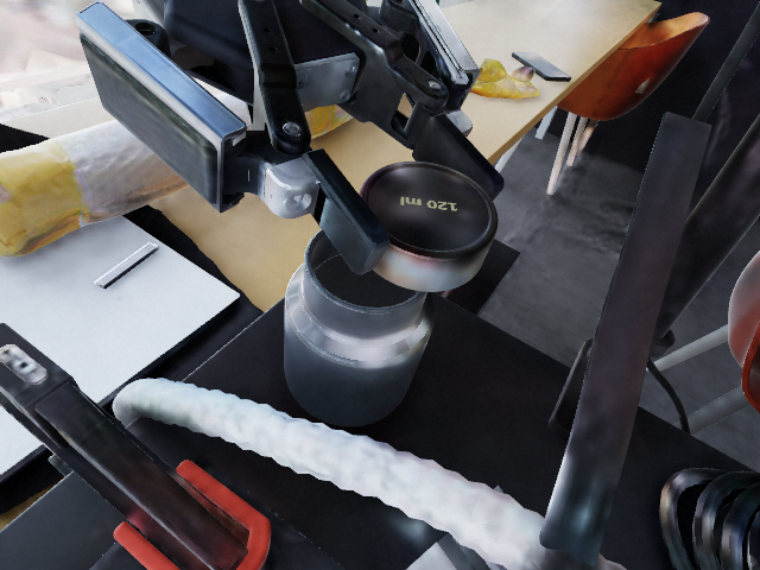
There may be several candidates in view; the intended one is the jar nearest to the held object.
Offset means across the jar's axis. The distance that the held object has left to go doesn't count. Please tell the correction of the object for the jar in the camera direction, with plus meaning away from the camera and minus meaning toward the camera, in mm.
-13.5 mm
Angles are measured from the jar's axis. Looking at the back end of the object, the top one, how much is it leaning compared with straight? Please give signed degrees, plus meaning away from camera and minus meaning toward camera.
-4°
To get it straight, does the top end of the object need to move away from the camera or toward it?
Away
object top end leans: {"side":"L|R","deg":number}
{"side":"L","deg":2}
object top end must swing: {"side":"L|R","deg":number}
{"side":"R","deg":2}
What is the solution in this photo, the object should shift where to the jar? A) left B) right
A
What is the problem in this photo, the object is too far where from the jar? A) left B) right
B
